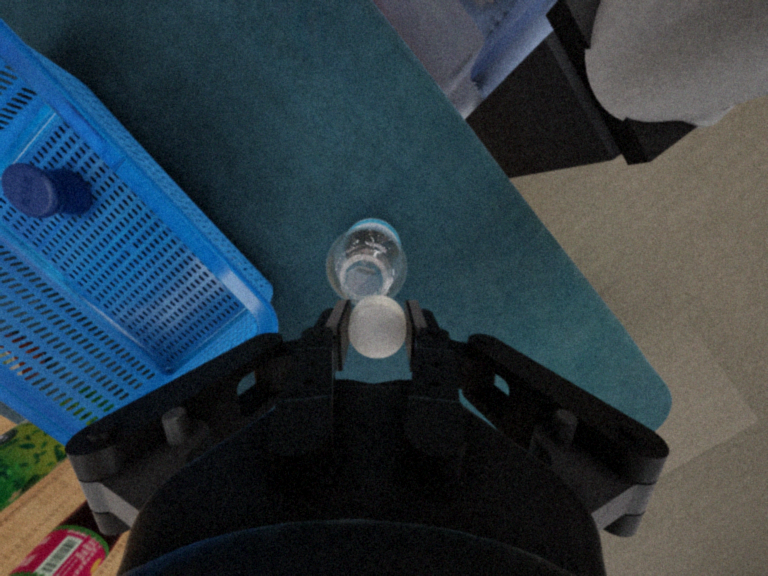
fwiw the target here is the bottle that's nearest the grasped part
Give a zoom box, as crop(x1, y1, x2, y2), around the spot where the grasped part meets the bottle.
crop(280, 270, 420, 410)
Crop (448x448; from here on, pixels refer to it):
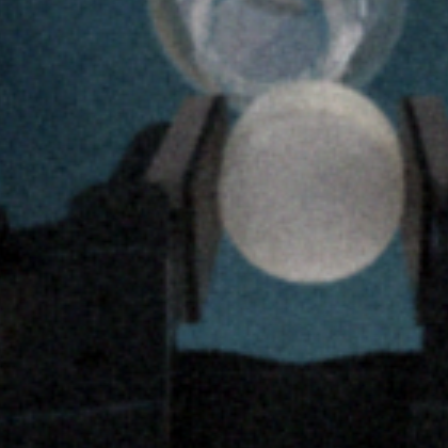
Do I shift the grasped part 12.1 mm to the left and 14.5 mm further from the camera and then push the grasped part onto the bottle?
Not yet. That move goes the wrong way. Swing the grasped part's tail end 7 degrees further from the camera, pivoting on its leading end. Move the grasped part 12.1 mm to the left and 14.5 mm nearer to the camera. Then guide it straight on.
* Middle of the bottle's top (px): (262, 52)
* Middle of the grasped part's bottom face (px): (313, 166)
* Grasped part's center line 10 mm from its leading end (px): (311, 184)
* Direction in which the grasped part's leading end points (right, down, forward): [0.00, -0.18, 0.98]
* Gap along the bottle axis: 14.8 mm
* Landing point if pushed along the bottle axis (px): (315, 133)
